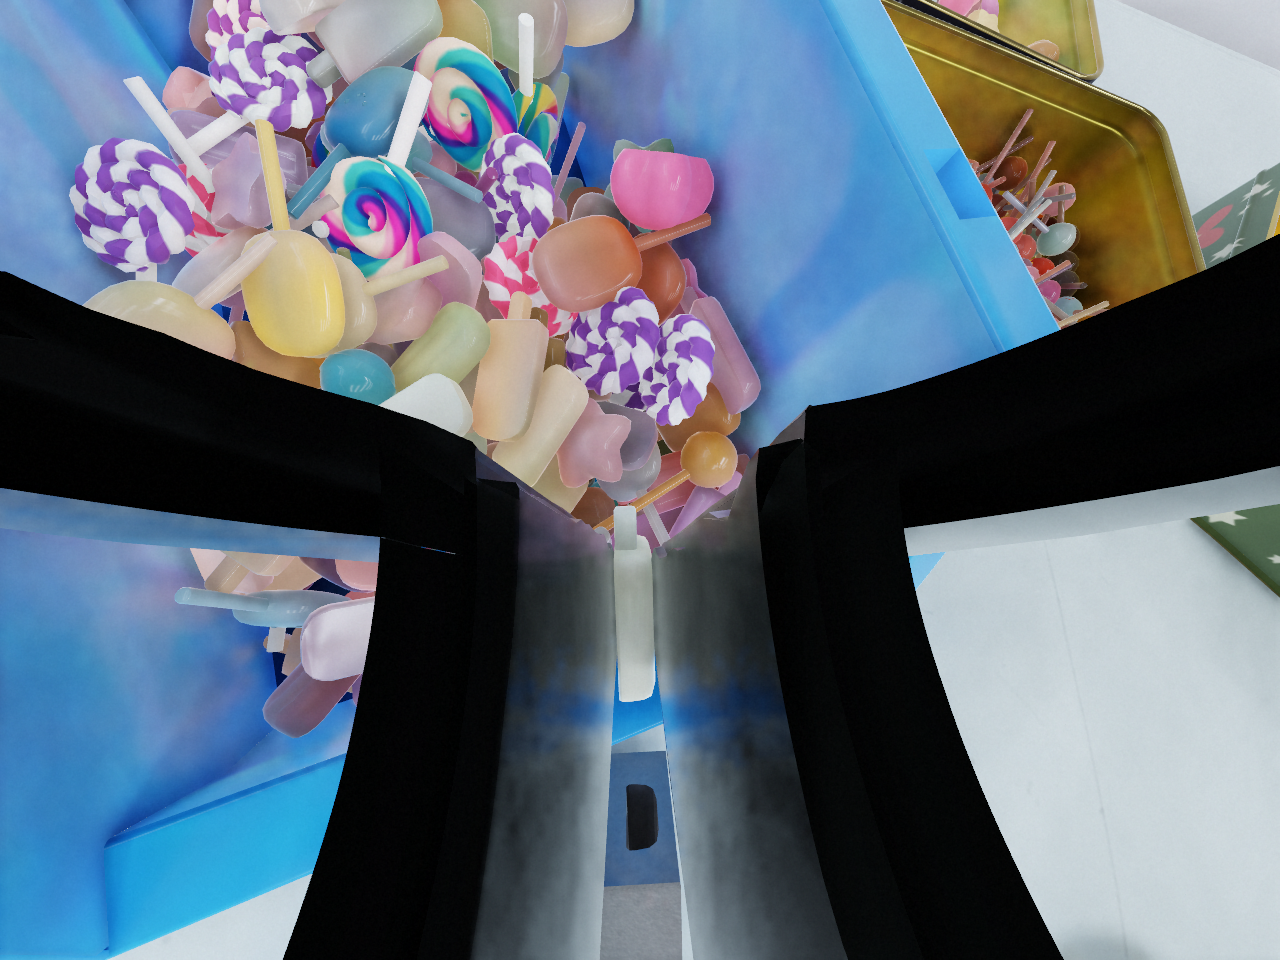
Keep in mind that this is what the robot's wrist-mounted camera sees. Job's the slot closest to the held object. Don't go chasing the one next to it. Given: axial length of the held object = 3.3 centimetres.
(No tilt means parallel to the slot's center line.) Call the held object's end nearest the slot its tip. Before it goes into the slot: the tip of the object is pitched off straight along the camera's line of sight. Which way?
Away from the lens
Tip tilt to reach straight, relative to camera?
2° toward the camera.
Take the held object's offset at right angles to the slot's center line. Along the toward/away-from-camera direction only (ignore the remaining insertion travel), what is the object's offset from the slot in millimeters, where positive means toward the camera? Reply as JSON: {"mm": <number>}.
{"mm": 10}
